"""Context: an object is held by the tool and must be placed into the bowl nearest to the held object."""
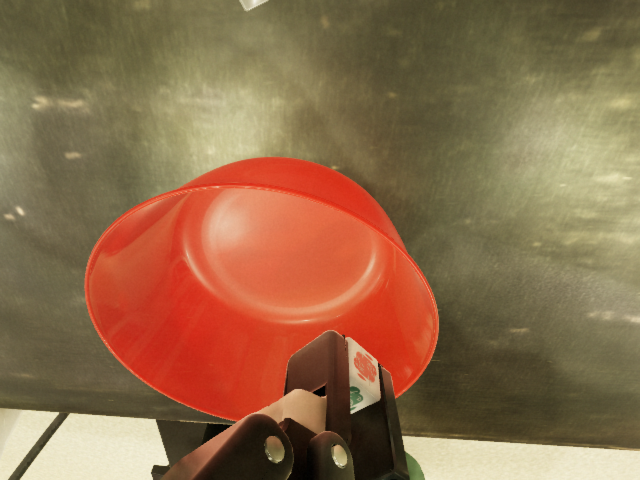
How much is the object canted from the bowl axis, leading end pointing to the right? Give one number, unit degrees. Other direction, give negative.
-2.2

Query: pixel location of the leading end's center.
[345, 357]

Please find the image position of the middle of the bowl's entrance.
[259, 334]

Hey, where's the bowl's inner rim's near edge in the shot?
[266, 188]

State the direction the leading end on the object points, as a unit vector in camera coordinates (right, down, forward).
[0.04, -0.57, 0.82]

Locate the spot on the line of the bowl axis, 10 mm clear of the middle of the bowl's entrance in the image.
[253, 358]

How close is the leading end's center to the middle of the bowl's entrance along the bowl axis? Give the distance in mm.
3.4 mm

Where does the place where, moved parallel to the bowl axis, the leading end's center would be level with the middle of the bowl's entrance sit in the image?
[346, 349]
